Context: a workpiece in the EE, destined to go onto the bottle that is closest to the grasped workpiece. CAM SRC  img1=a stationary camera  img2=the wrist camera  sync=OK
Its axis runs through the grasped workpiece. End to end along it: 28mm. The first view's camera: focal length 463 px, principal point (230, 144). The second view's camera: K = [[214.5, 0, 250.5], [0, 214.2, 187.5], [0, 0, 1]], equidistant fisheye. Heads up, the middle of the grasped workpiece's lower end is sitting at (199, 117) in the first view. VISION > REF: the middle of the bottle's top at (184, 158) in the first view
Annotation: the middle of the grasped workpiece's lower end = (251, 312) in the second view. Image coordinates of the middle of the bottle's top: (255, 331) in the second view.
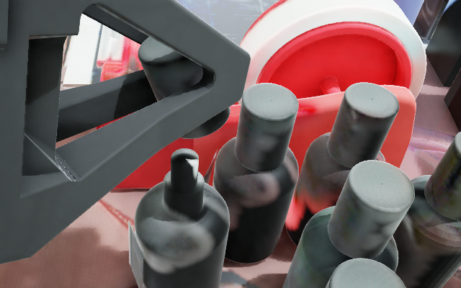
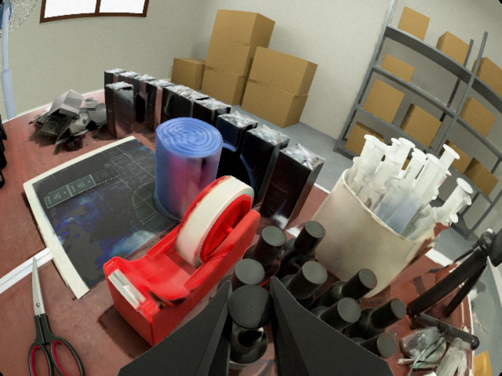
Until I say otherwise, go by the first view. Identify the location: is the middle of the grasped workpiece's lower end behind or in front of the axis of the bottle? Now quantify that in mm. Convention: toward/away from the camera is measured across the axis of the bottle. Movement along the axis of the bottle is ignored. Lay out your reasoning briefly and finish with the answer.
The first view: leading end at (199, 117), bottle at (184, 158)
The second view: leading end at (251, 312), bottle at (255, 331)
Let g be the gap along the axis, d the offset away from the first view's camera, and s the offset to the right in the first view
s ≈ 4.1 mm
In the first view it looks 13.3 mm out along the axis: 0.68 g + 0.74 d - 0.01 s = 13.3
In the second view it looks -9.9 mm across the axis (right is positive): -0.98 d - 0.19 s = -9.9
Solving: g = 9.5 mm, d = 9.3 mm
Answer: 9.3 mm behind
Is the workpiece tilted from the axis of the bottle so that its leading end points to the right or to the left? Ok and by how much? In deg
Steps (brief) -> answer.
Leading end at (199, 117)
20 mm back along its center line: (180, 66)
If it were straight, that would be at (202, 67)
The difference has a component of 22.2 px to the left
At about 3.43 px/mm, that's 22.2 / 3.43 = 6.5 mm
Its back end leans asin(6.5 / 20) = 19° that way, so its leading end points to the right
Answer: 19° right
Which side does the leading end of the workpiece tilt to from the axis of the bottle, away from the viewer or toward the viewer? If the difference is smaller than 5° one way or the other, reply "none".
none
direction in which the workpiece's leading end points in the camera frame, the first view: [0.23, 0.72, 0.65]
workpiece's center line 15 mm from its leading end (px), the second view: (251, 309)
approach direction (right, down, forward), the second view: [-0.24, 0.77, 0.60]
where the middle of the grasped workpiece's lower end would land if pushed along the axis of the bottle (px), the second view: (247, 317)
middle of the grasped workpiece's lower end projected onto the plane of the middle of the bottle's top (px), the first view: (198, 138)
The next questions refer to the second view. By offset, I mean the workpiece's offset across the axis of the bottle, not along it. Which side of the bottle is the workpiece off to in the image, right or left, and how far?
Left, 5.1 mm
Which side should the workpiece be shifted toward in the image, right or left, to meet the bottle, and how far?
Right, 5.1 mm
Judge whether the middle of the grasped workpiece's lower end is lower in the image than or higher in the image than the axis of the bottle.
higher
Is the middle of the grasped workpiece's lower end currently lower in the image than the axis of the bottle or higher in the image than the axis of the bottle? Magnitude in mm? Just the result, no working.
8.7 mm higher
